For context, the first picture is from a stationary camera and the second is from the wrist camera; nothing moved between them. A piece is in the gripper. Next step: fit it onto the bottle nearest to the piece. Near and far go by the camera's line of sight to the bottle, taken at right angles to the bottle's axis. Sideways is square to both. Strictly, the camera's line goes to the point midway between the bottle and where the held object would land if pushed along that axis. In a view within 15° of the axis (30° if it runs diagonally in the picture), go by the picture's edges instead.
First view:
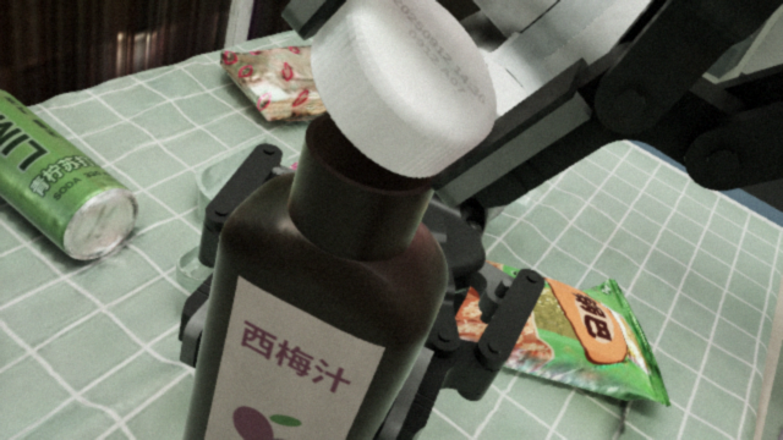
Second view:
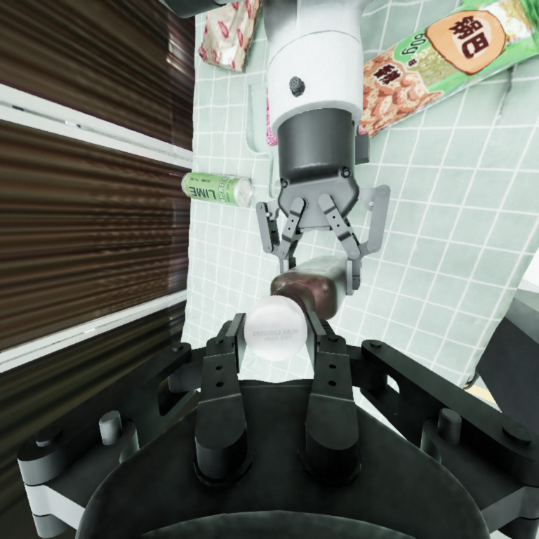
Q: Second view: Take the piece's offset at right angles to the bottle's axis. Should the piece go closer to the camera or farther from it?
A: Closer
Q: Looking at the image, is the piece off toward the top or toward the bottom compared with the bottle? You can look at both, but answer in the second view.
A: It's off toward the bottom of the image.
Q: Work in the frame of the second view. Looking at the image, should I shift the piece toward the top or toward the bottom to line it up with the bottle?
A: Shift it toward the top of the image.
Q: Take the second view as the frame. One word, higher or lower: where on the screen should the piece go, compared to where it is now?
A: higher
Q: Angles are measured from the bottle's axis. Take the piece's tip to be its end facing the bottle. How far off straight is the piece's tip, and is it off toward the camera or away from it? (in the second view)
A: 17°, away from the camera
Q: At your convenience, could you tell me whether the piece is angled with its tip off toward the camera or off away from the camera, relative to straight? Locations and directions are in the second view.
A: Away
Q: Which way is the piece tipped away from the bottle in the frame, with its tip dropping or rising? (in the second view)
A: rising
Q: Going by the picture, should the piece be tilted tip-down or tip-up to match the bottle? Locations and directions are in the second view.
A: tip-down
